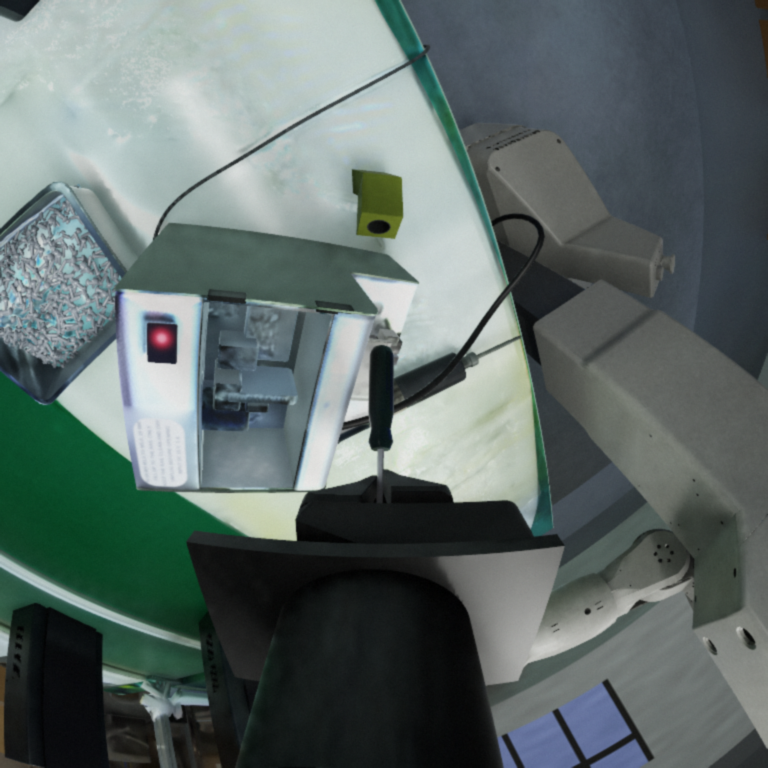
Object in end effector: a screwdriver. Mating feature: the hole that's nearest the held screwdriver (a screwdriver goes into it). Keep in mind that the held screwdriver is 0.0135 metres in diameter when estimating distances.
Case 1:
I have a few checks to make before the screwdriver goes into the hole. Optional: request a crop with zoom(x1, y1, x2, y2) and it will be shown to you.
zoom(260, 180, 550, 470)
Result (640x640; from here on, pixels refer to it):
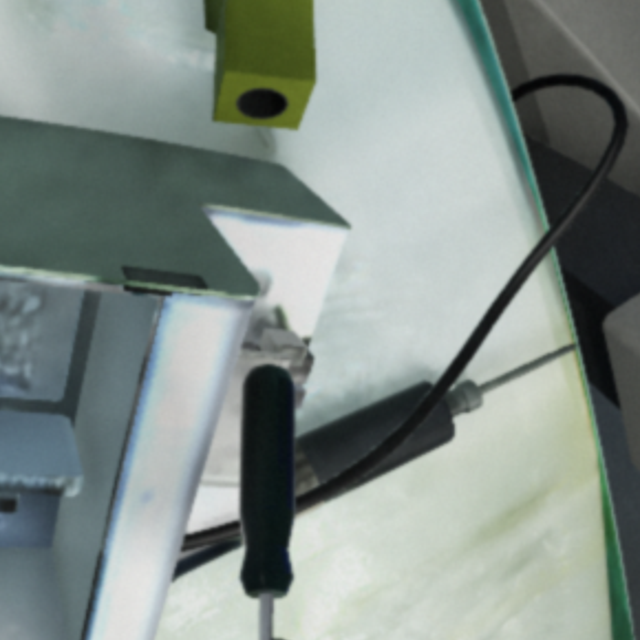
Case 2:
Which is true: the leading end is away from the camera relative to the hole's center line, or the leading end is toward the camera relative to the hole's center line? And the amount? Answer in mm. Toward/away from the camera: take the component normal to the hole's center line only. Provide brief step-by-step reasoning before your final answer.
Leading end at (268, 370), hole at (262, 103)
Gap along the axis ≈ 87.0 mm
Pushed straight in, it lands at (267, 104)
Its miss has a component of 0.4 px away from the camera
Scale that way ≈ 1.98 px/mm
Offset = 0.4 / 1.98 = 0.2 mm
Answer: Away, 0.2 mm
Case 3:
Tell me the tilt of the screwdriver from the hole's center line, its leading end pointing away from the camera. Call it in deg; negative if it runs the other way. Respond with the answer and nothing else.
+9
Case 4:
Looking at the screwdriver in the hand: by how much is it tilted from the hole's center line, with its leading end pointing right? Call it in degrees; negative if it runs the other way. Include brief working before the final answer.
Leading end at (268, 370)
50 mm back along its center line: (266, 554)
If it were straight, that would be at (269, 561)
The difference has a component of 2.6 px left
At about 4.12 px/mm, that's 2.6 / 4.12 = 0.6 mm
Its rear end leans asin(0.6 / 50) = 1° that way, so its leading end points right
Answer: +1
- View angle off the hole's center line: 52 deg
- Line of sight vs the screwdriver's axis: 61 deg
